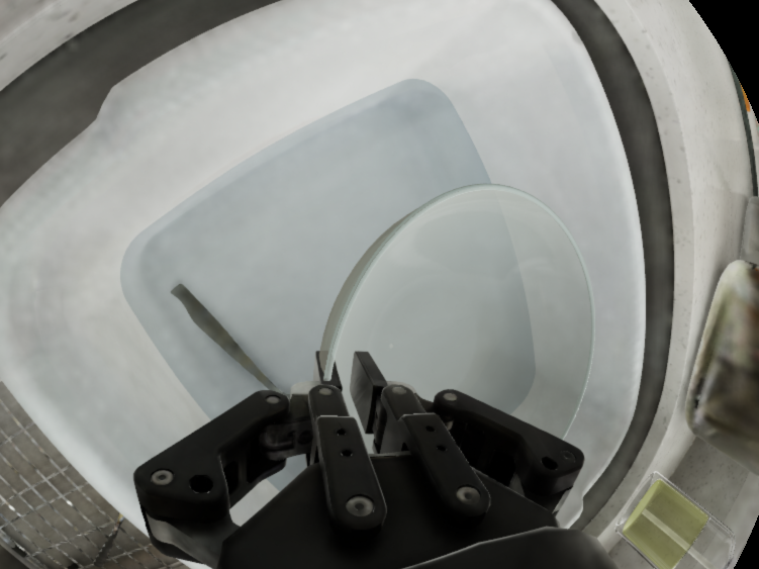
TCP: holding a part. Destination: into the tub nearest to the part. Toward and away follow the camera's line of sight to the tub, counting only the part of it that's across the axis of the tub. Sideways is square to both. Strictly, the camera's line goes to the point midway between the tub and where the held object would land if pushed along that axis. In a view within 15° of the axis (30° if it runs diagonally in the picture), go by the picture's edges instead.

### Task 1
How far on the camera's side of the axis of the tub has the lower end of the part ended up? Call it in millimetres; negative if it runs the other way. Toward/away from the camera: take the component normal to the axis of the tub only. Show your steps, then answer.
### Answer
Leading end at x=429, y=348, tub at x=399, y=350
Gap along the axis ≈ 25.1 mm
Pushed straight in, it lands at x=410, y=335
Its miss has a component of 0.5 px away from the camera
Scale that way ≈ 1.14 px/mm
Offset = 0.5 / 1.14 = 0.4 mm
Answer: -0.4

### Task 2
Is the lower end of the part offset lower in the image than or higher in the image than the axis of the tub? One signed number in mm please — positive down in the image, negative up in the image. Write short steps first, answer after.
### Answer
Leading end at x=429, y=348, tub at x=399, y=350
Gap along the axis ≈ 25.1 mm
Pushed straight in, it lands at x=410, y=335
Its miss has a component of 18.1 px up in the image
Scale that way ≈ 1.44 px/mm
Offset = 18.1 / 1.44 = 12.6 mm
Answer: -12.6

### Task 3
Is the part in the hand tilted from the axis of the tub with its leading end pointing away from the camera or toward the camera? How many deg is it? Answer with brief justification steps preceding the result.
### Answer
Leading end at x=429, y=348
50 mm back along its center line: x=479, y=370
If it were straight, that would be at x=478, y=381
The difference has a component of 4.6 px toward the camera
At about 1.19 px/mm, that's 4.6 / 1.19 = 3.9 mm
Its rear end leans asin(3.9 / 50) = 4° that way, so its leading end points away from the camera
Answer: 4° away

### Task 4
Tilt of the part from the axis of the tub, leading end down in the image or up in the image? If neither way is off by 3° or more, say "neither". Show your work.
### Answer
Leading end at x=429, y=348
50 mm back along its center line: x=479, y=370
If it were straight, that would be at x=478, y=381
The difference has a component of 9.1 px up in the image
At about 1.9 px/mm, that's 9.1 / 1.9 = 4.8 mm
Its rear end leans asin(4.8 / 50) = 6° that way, so its leading end points down in the image
Answer: down
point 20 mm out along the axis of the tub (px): x=413, y=361
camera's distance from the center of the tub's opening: 25.7 cm
